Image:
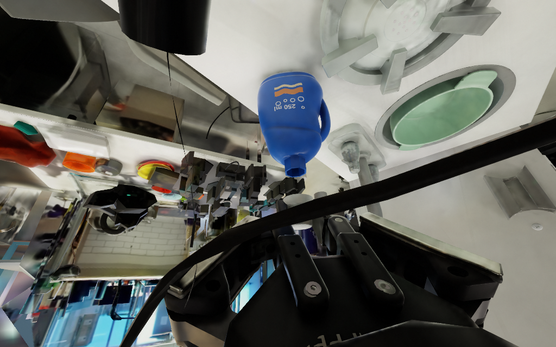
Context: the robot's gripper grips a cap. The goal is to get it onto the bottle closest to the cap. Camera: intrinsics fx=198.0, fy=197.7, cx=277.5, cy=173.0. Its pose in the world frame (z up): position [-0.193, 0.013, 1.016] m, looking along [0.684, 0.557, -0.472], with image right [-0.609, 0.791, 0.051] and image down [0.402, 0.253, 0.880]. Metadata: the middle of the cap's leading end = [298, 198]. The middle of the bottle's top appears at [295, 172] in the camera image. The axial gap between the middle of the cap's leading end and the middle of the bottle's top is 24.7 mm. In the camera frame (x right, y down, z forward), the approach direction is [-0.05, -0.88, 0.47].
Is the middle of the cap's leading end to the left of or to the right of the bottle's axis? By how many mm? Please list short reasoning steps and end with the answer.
Leading end at [298, 198], bottle at [295, 172]
Gap along the axis ≈ 24.7 mm
Pushed straight on, it lands at [295, 173]
Its miss has a component of 0.5 px to the left
Scale that way ≈ 1.12 px/mm
Offset = 0.5 / 1.12 = 0.4 mm
Answer: left, 0.4 mm

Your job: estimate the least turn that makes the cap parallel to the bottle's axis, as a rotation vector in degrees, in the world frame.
[0, -1, 0]

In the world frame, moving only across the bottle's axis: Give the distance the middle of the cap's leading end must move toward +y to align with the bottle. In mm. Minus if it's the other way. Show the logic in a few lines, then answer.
Move to the right ≈ 0.4 mm, along [-0.71, 0.71, 0.00]
Move away from the viewer ≈ -1.0 mm, along [0.71, 0.71, 0.00]
y: 0.4 × 0.71 + -1.0 × 0.71 = -0.4 mm
Answer: -0.4

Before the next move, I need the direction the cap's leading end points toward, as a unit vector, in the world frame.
[-0.01, 0.01, -1.00]

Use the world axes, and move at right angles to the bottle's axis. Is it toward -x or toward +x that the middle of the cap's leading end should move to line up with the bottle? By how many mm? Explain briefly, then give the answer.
Move to the right ≈ 0.4 mm, along [-0.71, 0.71, 0.00]
Move away from the viewer ≈ -1.0 mm, along [0.71, 0.71, 0.00]
x: 0.4 × -0.71 + -1.0 × 0.71 = -1.0 mm
Answer: -x, 1.0 mm

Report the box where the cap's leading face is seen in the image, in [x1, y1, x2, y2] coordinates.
[283, 193, 313, 203]

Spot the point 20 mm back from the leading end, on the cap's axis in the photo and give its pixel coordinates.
[300, 222]

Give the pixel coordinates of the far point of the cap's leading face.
[298, 203]

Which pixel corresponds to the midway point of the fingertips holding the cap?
[297, 209]

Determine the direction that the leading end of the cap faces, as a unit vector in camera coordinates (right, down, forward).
[-0.04, -0.88, 0.47]

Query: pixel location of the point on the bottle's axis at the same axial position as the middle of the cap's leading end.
[298, 198]

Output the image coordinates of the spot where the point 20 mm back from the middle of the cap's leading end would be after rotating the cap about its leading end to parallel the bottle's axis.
[300, 222]
